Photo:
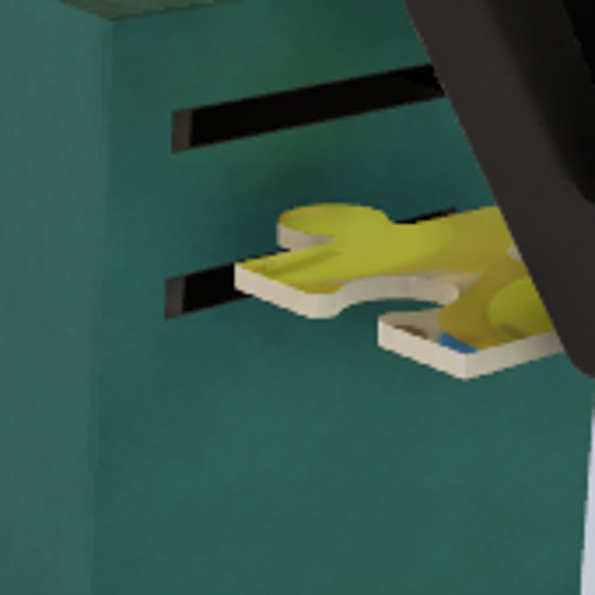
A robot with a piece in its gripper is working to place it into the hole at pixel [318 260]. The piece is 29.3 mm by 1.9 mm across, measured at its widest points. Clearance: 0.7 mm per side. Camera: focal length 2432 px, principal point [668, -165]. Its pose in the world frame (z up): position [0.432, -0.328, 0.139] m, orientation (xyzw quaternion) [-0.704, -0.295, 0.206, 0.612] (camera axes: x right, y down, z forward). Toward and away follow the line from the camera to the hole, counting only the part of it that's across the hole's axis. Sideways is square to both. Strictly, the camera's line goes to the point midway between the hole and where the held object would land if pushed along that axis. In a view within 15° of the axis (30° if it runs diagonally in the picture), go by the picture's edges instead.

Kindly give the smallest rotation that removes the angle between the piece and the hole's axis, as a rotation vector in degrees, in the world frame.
[0, 3, 2]
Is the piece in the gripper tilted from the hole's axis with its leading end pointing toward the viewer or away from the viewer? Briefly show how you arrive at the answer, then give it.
If it were straight, the piece would be seen about 44° from end-on
It's seen about 40° from end-on
Its back end leans 44 - 40 = 4° toward the viewer, so its leading end points away from the viewer
So: Away
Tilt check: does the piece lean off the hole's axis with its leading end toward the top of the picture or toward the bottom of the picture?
Down
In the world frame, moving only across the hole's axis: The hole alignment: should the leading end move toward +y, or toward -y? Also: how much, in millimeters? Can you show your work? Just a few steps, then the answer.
Move toward the bottom of the picture ≈ 2.8 mm, along [0.00, -0.48, -0.88]
Move away from the viewer ≈ 8.0 mm, along [0.00, 0.88, -0.48]
y: 2.8 × -0.48 + 8.0 × 0.88 = 5.7 mm
So: +y, 5.7 mm
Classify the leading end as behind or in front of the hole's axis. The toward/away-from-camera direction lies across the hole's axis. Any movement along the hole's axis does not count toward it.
In front
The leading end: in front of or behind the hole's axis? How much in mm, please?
In front, 8.0 mm
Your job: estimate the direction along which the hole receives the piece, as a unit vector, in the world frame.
[-1.00, 0.00, 0.00]
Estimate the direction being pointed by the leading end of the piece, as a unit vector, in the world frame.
[-1.00, 0.04, -0.06]
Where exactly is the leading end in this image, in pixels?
[300, 218]
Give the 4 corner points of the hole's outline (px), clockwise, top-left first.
[184, 276], [441, 212], [439, 245], [182, 313]
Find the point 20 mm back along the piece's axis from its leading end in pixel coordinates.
[444, 269]
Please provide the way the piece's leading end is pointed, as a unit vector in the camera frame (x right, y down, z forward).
[-0.71, -0.11, 0.69]
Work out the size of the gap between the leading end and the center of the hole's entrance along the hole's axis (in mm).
3.8 mm
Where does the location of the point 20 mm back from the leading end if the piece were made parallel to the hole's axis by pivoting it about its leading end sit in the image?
[451, 281]
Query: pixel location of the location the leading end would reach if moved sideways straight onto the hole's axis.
[345, 271]
